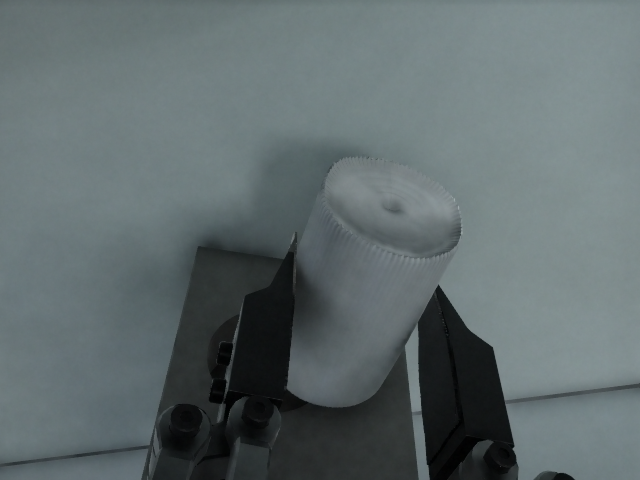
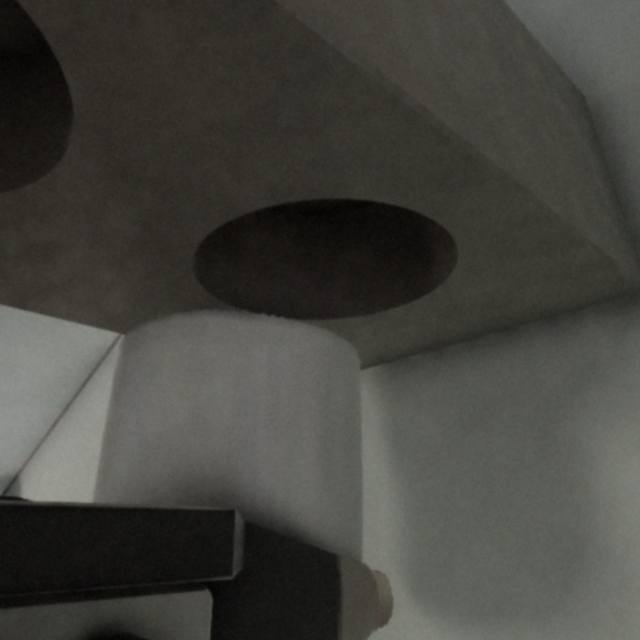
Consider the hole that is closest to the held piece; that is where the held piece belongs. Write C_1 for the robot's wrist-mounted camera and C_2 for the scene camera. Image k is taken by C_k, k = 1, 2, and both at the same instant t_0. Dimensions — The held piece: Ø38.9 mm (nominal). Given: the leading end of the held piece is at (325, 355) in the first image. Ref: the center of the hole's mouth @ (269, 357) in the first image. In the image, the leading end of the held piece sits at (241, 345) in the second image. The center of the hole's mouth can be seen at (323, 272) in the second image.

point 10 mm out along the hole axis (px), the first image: (273, 337)
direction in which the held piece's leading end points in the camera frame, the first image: [-0.26, 0.71, 0.66]
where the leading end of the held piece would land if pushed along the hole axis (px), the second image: (242, 300)
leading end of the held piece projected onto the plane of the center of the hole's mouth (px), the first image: (320, 370)
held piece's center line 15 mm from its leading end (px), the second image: (234, 440)

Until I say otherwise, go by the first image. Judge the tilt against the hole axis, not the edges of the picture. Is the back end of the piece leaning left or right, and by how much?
Right, 4°
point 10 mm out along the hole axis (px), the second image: (326, 334)
